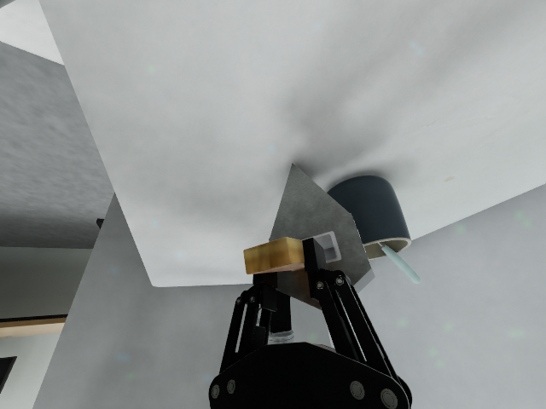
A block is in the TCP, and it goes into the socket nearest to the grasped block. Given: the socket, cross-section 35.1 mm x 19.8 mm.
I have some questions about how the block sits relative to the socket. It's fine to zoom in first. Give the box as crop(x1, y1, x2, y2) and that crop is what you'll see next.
crop(250, 170, 370, 290)
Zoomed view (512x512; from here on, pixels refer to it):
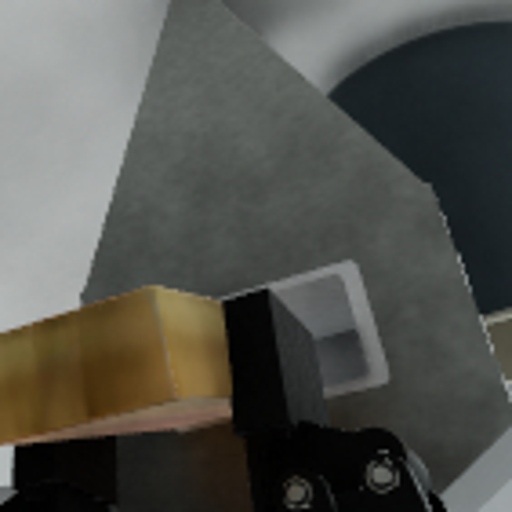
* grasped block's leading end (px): (232, 373)
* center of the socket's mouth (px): (264, 346)
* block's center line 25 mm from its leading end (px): (176, 372)
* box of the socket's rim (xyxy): [171, 271, 371, 420]
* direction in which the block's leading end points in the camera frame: [0.49, 0.24, 0.84]
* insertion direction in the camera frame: [0.46, 0.43, 0.78]
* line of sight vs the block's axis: 21°
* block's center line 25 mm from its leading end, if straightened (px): (180, 340)
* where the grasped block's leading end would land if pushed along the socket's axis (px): (238, 377)

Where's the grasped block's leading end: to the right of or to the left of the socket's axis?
left

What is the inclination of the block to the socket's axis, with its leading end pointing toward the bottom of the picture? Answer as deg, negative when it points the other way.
-11

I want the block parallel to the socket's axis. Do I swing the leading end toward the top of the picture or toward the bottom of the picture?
down

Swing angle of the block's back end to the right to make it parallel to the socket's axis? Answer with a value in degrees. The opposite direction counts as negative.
3

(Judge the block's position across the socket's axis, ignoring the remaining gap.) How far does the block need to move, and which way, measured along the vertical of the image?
5.2 mm toward the top

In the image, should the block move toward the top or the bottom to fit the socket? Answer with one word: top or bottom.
top

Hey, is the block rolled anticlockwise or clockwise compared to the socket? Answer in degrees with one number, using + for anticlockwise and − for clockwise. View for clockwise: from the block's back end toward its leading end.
-1

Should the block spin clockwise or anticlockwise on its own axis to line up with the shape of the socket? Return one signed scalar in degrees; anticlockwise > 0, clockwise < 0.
1

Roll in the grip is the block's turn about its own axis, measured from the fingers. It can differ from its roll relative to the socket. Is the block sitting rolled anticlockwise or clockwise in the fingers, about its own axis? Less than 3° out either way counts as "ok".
ok
